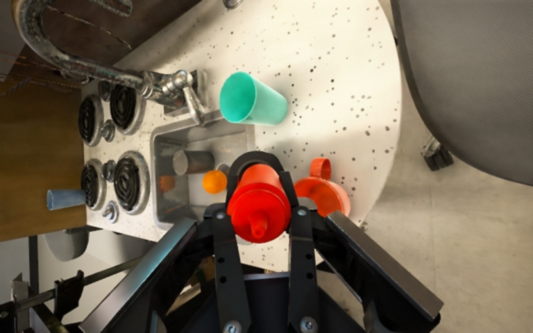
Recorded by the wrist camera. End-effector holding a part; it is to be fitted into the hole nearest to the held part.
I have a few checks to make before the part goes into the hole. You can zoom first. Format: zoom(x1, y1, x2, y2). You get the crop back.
zoom(210, 140, 310, 240)
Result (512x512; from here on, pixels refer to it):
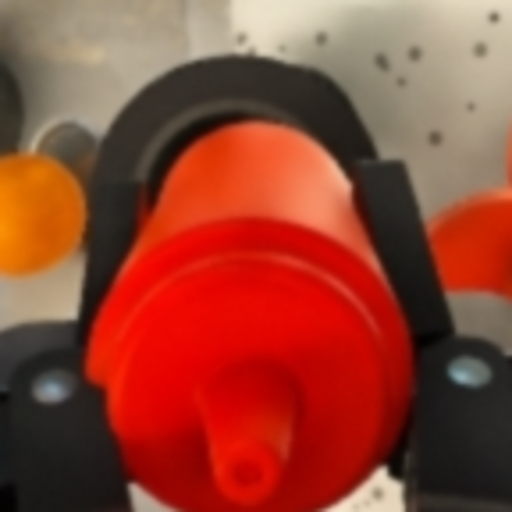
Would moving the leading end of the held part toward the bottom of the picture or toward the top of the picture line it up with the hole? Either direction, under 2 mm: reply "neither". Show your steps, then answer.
Leading end at (256, 215), hole at (238, 204)
Gap along the axis ≈ 16.5 mm
Pushed straight in, it lands at (251, 206)
Its miss has a component of 2.7 px toward the bottom of the picture
Scale that way ≈ 5.2 px/mm
Offset = 2.7 / 5.2 = 0.5 mm
=> neither
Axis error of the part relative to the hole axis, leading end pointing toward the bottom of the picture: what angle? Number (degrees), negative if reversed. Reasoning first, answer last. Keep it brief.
Leading end at (256, 215)
50 mm back along its center line: (279, 296)
If it were straight, that would be at (278, 250)
The difference has a component of 46.2 px toward the bottom of the picture
At about 7.36 px/mm, that's 46.2 / 7.36 = 6.3 mm
Its back end leans asin(6.3 / 50) = 7° that way, so its leading end points toward the top of the picture
=> -7
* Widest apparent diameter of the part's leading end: 192 px
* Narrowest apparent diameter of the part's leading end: 185 px
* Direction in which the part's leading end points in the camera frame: [-0.09, -0.15, 0.98]
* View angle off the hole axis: 6°
